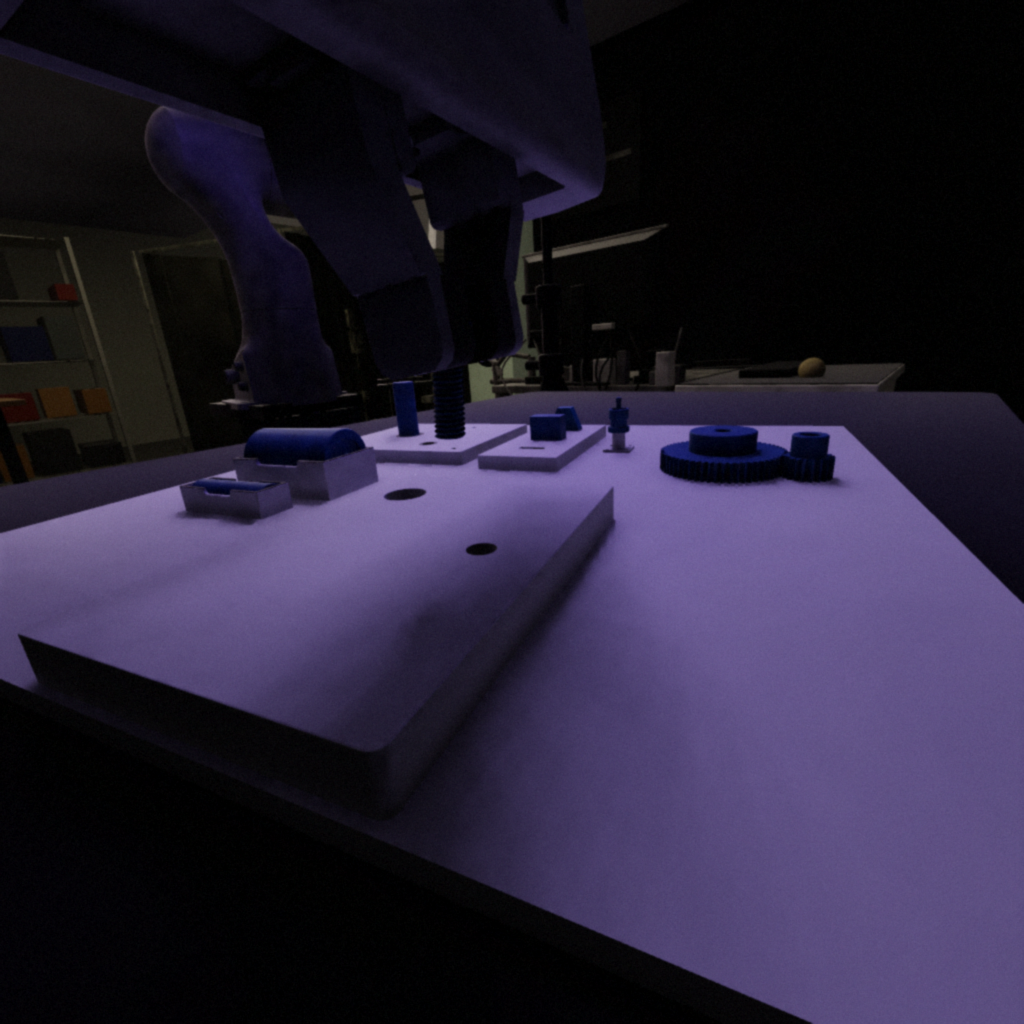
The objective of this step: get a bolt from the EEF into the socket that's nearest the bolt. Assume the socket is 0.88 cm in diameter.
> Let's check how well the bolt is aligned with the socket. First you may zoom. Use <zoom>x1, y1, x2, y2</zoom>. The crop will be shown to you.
<zoom>310, 320, 610, 620</zoom>
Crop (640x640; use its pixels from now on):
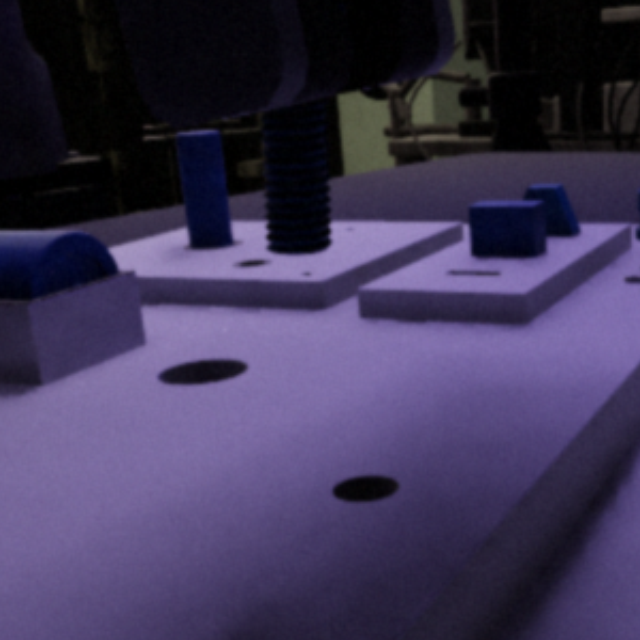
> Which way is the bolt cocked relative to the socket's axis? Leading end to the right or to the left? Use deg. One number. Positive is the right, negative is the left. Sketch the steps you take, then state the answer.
Leading end at [299, 248]
10 mm back along its center line: [296, 164]
If it were straight, that would be at [290, 164]
The difference has a component of 5.3 px to the right
At about 8.48 px/mm, that's 5.3 / 8.48 = 0.6 mm
Its upper end leans asin(0.6 / 10) = 3° that way, so its leading end points to the left
Final answer: -3
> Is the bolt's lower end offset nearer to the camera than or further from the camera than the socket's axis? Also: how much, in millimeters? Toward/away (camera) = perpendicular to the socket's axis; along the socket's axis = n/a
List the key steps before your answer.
Leading end at [299, 248], socket at [365, 487]
Gap along the axis ≈ 34.1 mm
Pushed straight in, it lands at [325, 505]
Its miss has a component of 13.7 px nearer to the camera
Scale that way ≈ 2.86 px/mm
Offset = 13.7 / 2.86 = 4.8 mm
Final answer: 4.8 mm nearer
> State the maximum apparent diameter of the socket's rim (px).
65
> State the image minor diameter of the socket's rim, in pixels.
24
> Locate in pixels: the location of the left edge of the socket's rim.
[332, 491]
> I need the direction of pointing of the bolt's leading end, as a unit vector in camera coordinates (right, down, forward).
[-0.01, 0.93, 0.37]
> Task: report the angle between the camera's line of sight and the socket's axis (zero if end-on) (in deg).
68
